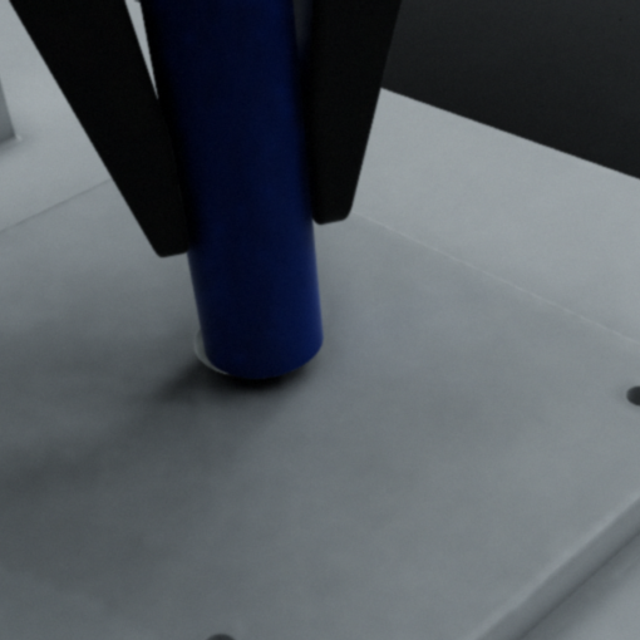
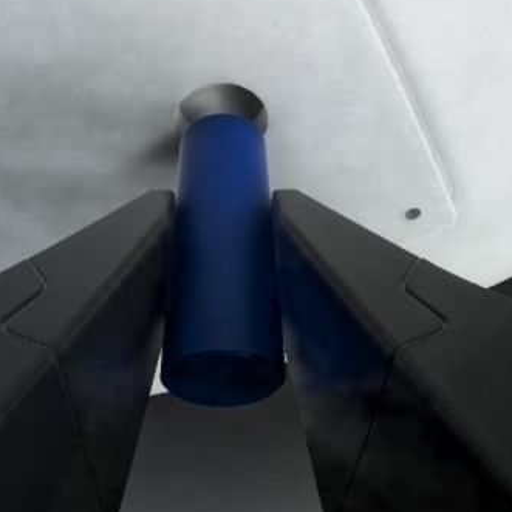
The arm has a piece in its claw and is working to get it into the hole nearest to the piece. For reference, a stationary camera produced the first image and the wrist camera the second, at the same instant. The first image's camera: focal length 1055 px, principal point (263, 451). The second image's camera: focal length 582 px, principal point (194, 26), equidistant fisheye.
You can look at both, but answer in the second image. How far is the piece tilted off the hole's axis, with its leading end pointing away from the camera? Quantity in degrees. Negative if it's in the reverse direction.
1
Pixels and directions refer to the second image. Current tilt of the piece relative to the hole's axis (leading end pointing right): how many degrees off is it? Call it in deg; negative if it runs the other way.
0
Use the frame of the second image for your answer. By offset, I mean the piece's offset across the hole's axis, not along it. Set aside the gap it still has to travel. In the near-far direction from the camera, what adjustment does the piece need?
Move it nearer the camera.
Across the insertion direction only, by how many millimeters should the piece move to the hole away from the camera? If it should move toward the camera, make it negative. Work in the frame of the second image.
-4.3 mm
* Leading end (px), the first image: (264, 343)
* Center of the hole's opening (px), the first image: (256, 336)
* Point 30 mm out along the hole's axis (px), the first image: (230, 133)
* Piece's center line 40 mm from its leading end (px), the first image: (223, 47)
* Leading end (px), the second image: (222, 146)
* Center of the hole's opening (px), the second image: (220, 122)
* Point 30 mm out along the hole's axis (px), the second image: (222, 246)
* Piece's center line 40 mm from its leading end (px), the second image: (223, 326)
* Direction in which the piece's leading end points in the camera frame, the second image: [0.03, -0.46, 0.89]
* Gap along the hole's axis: 1.8 mm
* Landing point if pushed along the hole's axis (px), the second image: (222, 140)
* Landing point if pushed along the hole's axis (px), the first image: (265, 354)
